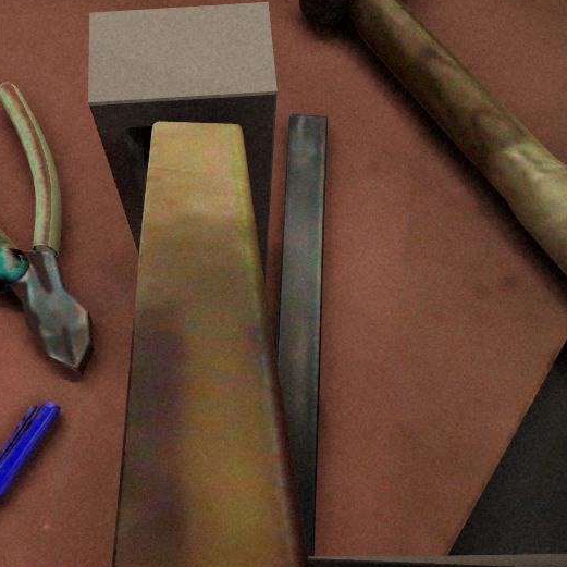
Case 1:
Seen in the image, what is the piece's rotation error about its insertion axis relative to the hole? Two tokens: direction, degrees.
clockwise 6
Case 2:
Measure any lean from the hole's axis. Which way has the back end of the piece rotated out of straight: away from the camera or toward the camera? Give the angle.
Toward the camera, 29°
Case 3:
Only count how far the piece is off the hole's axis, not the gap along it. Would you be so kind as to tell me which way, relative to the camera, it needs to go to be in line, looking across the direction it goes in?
Away from the camera
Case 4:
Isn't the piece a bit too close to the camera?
Yes
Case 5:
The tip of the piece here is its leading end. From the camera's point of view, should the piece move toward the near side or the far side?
Toward the far side.
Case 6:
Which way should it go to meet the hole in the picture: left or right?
Left
